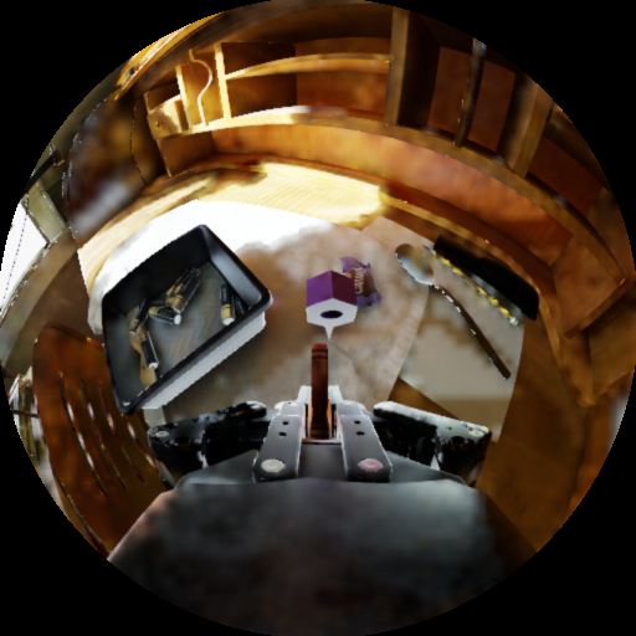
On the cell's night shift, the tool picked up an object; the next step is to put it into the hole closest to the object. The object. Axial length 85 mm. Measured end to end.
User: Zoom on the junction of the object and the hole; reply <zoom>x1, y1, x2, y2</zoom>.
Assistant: <zoom>270, 290, 400, 420</zoom>
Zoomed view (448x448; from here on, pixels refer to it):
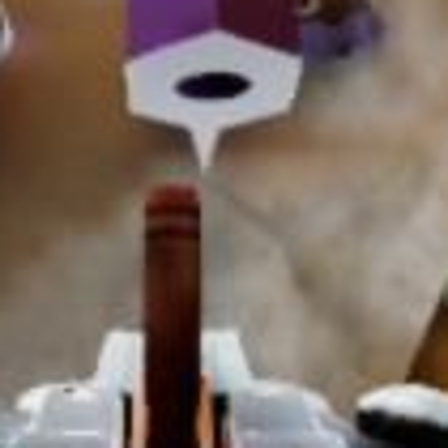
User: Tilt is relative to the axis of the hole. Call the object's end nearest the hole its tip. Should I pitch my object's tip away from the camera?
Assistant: Yes.
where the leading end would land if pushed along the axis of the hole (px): (169, 106)
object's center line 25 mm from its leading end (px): (172, 300)
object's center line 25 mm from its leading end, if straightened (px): (174, 298)
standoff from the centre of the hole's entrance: 21.5 mm
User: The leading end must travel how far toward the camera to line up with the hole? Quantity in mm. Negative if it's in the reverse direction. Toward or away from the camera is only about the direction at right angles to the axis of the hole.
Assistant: +7.7
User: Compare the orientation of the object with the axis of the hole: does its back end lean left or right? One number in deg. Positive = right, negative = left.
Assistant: -1
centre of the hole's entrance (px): (213, 86)
